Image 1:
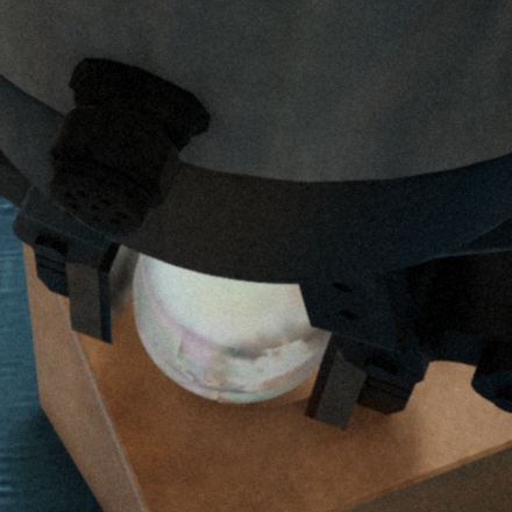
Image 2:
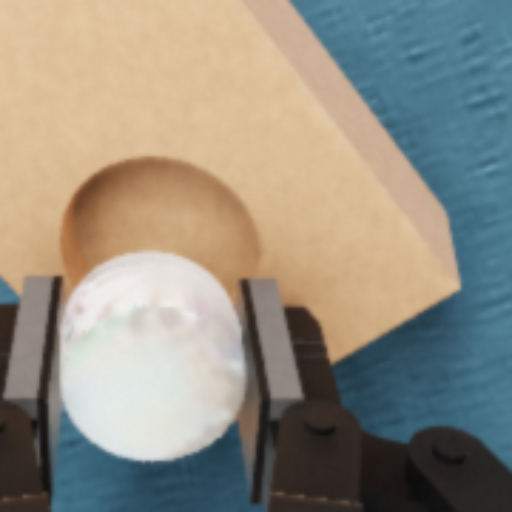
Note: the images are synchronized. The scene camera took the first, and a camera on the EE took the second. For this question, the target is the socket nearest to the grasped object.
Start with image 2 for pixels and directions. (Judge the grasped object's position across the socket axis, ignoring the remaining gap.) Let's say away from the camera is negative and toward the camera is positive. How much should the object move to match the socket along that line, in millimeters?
+8.5 mm
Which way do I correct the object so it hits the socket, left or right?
left
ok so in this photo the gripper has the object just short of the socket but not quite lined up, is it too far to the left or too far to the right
too far to the right
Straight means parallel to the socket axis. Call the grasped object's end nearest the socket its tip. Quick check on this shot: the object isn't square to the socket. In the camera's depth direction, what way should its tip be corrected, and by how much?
Toward the camera, 5°
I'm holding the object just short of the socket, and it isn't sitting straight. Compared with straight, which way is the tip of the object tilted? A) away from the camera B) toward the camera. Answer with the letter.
A
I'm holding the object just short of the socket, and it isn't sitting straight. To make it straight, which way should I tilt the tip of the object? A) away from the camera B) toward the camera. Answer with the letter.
B
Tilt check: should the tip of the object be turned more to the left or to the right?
right
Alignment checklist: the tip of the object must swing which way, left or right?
right
